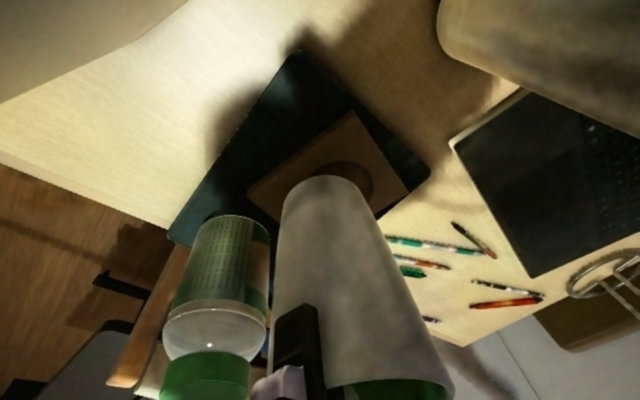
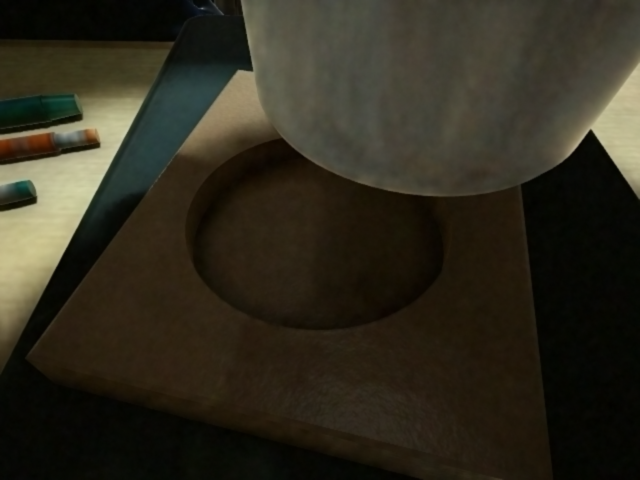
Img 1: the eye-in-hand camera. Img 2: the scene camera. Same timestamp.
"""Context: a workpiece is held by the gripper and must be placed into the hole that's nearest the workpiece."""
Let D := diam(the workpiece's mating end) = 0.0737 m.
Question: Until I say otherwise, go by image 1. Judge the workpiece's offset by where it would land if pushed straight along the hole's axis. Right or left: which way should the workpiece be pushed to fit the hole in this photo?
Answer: It should be pushed to the right.

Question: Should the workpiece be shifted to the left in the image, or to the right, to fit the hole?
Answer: It should be shifted to the right.

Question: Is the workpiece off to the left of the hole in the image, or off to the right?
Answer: It's off to the left.

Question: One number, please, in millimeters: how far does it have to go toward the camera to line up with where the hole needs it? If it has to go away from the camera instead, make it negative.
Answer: -14.2 mm
